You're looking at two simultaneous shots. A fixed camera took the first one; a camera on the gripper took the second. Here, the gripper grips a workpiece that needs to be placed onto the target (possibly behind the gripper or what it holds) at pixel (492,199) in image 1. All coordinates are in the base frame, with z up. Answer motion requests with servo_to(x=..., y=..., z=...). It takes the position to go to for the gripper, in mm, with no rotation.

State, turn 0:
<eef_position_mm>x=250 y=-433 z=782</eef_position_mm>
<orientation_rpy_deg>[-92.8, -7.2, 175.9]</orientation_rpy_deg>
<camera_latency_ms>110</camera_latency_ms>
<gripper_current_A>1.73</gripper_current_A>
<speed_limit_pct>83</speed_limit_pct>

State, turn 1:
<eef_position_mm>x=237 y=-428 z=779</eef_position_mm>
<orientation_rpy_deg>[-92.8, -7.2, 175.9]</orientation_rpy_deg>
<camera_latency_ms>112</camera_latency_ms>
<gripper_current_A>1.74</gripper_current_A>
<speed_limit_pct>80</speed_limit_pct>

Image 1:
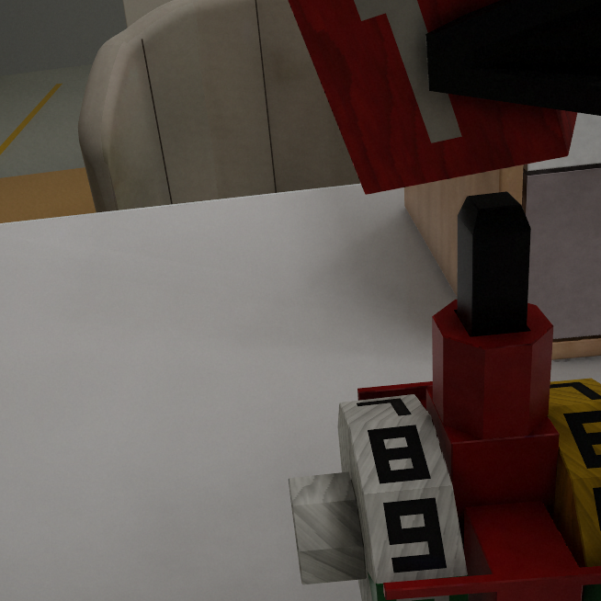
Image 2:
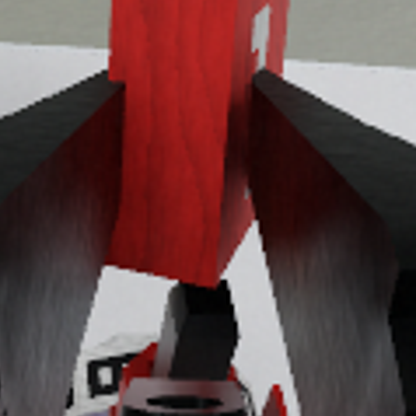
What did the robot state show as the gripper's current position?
x=237 y=-428 z=779
